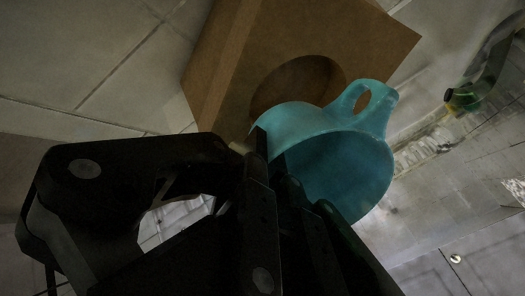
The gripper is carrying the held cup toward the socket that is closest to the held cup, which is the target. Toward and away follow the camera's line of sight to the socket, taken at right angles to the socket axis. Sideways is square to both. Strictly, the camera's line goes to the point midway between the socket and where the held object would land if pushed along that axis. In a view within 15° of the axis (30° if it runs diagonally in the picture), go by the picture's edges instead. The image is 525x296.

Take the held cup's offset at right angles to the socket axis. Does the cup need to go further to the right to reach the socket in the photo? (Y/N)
Y
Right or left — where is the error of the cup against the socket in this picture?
Left
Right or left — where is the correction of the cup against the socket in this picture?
Right
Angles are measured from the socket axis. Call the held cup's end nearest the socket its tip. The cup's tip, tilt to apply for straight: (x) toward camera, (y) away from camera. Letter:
x
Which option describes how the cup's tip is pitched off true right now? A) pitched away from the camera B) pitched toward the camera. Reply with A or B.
A
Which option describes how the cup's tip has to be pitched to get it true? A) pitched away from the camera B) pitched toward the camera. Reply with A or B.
B
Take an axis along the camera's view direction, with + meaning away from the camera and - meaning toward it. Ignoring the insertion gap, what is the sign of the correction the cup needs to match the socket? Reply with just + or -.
-
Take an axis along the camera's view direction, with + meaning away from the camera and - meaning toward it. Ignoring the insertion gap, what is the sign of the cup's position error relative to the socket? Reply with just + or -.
+
